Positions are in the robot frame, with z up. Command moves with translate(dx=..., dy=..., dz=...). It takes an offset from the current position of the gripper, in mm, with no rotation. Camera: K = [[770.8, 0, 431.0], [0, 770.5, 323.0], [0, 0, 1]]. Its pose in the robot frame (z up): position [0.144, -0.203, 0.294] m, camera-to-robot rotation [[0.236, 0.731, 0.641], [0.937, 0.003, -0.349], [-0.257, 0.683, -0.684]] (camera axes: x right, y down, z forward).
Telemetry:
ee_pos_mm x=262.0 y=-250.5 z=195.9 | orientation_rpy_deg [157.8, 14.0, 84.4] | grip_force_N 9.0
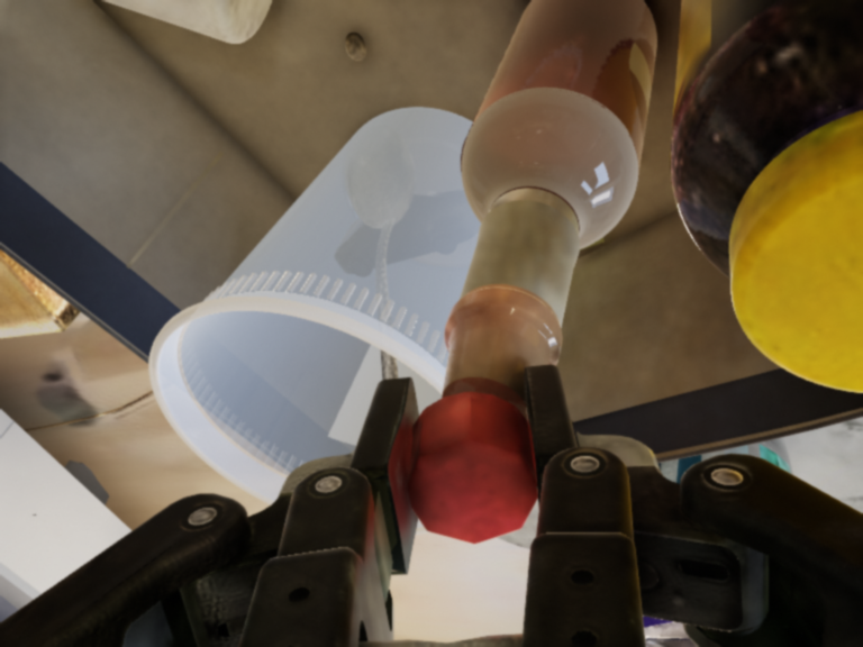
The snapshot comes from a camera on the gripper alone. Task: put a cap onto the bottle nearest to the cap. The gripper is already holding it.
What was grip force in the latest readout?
9.0 N
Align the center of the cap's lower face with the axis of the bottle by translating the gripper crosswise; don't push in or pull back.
translate(dx=0.4, dy=0.4, dz=0.0)
